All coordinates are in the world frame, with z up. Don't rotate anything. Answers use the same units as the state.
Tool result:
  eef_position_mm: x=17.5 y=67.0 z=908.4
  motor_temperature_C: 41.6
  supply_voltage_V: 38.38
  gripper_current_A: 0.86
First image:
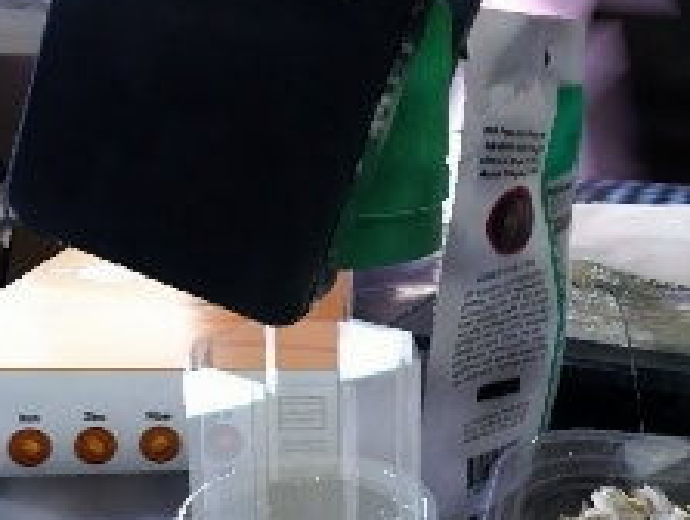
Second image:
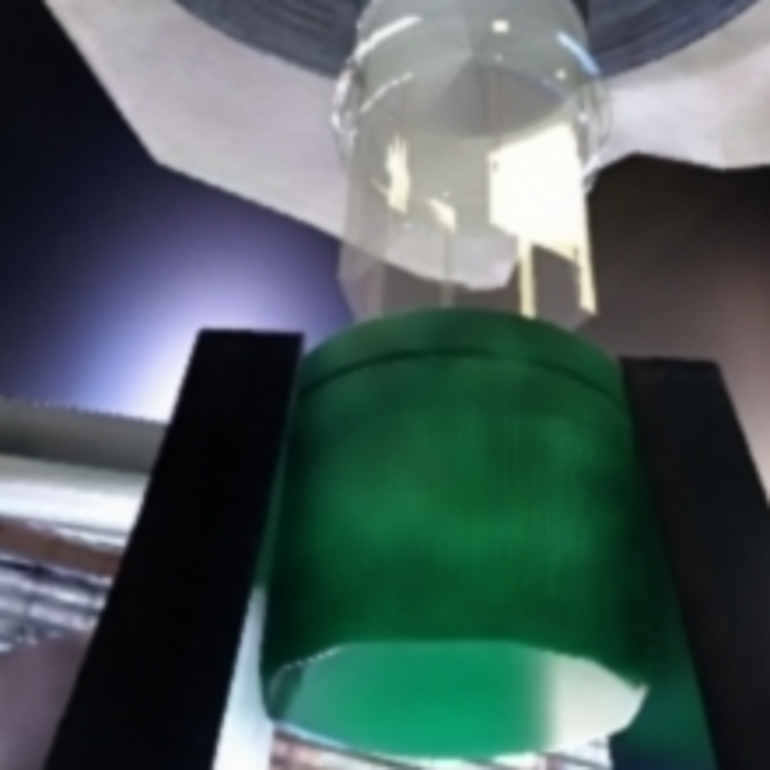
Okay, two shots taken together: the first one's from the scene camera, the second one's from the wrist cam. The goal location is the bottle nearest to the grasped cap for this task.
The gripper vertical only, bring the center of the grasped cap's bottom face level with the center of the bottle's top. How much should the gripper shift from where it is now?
x=0.0 y=0.0 z=-9.6
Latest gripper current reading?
0.86 A
